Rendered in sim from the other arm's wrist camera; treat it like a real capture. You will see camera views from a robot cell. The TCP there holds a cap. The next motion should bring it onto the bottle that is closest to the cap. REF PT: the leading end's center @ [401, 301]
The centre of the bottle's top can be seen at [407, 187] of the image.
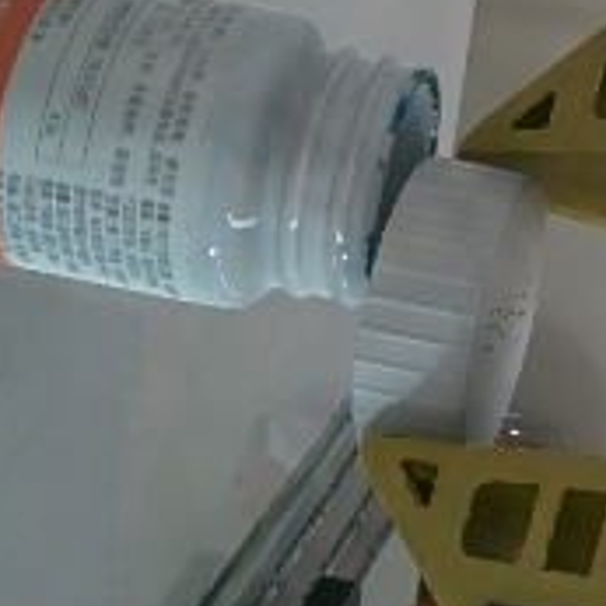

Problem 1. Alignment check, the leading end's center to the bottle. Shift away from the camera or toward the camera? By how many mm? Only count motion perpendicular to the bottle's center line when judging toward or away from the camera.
Can't tell exactly from this view: probably between 0.0 mm and 11.0 mm away. I'd look again from closer, or from another side.

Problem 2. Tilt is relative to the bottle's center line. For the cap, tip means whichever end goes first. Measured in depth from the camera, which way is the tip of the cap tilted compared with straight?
Away from the camera

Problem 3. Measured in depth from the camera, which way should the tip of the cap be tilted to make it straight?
Toward the camera
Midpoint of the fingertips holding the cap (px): [399, 302]
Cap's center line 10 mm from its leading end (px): [471, 315]
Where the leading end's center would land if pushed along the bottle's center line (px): [373, 295]
